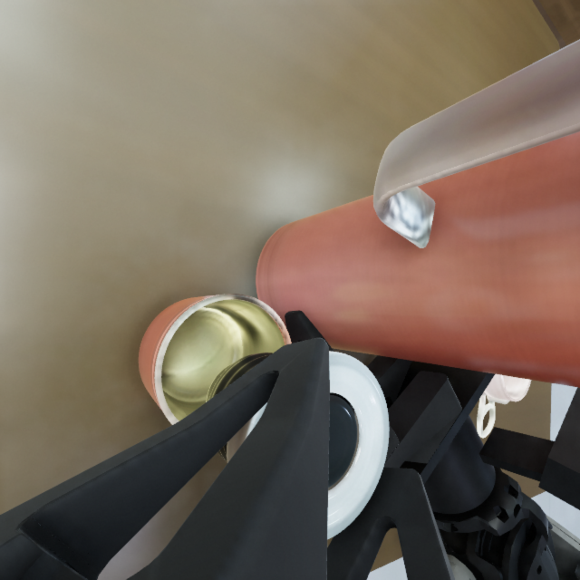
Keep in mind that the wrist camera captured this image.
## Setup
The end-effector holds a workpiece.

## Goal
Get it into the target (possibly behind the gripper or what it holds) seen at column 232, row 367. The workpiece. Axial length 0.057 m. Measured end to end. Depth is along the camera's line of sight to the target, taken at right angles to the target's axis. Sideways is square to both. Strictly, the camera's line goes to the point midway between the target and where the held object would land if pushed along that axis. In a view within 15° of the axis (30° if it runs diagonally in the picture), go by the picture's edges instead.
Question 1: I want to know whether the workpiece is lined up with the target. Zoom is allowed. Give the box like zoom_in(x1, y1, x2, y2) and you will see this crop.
zoom_in(100, 230, 410, 540)
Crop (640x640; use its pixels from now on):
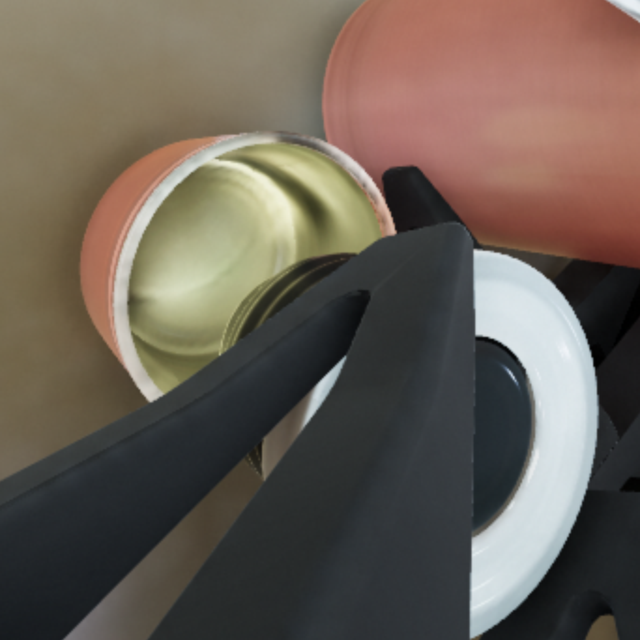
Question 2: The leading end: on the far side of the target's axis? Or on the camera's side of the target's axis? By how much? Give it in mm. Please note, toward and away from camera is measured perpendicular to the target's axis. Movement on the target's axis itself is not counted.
8.3 mm to the far side
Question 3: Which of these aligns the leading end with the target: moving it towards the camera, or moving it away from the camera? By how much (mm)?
8.3 mm towards
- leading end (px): [294, 347]
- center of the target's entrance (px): [275, 282]
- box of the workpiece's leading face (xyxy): [218, 267, 361, 429]
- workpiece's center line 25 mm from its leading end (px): [356, 380]
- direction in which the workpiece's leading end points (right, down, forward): [-0.55, 0.05, 0.83]
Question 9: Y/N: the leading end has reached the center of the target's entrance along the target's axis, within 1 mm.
no
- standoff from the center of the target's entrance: 4.7 mm
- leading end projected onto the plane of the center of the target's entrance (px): [284, 341]
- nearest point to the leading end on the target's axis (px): [284, 286]
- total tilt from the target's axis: 1.1 deg
